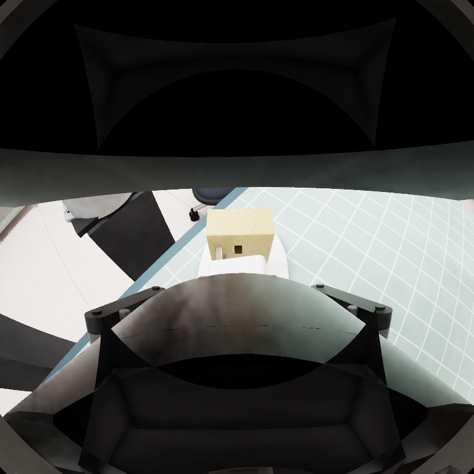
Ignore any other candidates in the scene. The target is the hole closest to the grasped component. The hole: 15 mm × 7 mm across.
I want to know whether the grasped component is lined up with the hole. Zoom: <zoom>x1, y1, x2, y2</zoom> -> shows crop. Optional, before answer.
<zoom>170, 210, 270, 310</zoom>
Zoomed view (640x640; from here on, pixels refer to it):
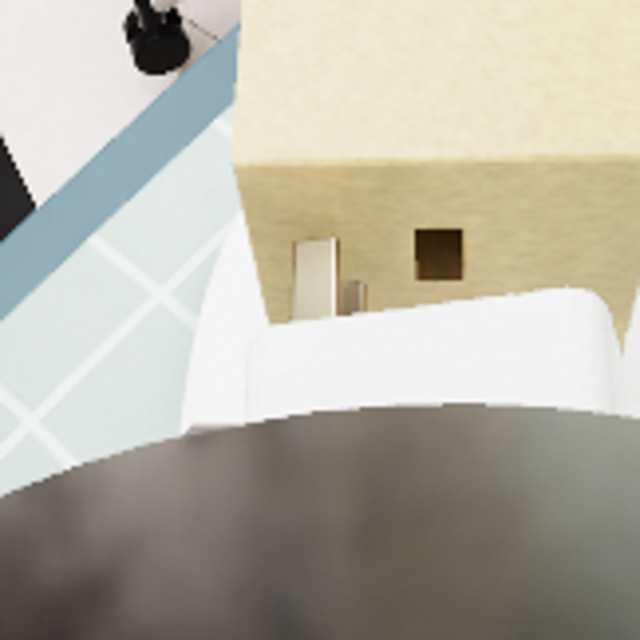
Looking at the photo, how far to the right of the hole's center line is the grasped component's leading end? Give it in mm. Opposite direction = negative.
-15.2
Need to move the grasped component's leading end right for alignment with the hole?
Yes
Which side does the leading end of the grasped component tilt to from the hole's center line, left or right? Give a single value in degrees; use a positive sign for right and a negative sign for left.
0
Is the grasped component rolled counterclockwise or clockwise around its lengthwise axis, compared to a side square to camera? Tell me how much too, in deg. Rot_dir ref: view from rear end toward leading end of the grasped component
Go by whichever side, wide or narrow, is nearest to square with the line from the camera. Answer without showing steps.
18° counterclockwise
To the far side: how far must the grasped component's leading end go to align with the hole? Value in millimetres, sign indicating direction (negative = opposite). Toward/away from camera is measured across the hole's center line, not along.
4.5
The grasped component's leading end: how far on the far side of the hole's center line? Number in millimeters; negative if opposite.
-4.5
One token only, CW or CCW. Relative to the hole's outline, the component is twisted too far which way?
CCW
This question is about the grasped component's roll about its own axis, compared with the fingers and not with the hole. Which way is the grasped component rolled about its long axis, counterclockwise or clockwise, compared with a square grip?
Counterclockwise
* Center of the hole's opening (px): (440, 255)
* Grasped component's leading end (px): (330, 263)
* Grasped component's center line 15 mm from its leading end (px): (328, 361)
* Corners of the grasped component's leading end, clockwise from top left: (292, 240), (337, 234), (366, 284), (323, 290)
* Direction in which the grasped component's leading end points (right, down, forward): [-0.02, -0.83, 0.55]
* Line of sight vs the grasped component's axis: 60°
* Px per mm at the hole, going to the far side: 3.5
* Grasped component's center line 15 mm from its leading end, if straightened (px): (328, 362)
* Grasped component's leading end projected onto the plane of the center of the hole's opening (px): (330, 239)
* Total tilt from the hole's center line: 0°
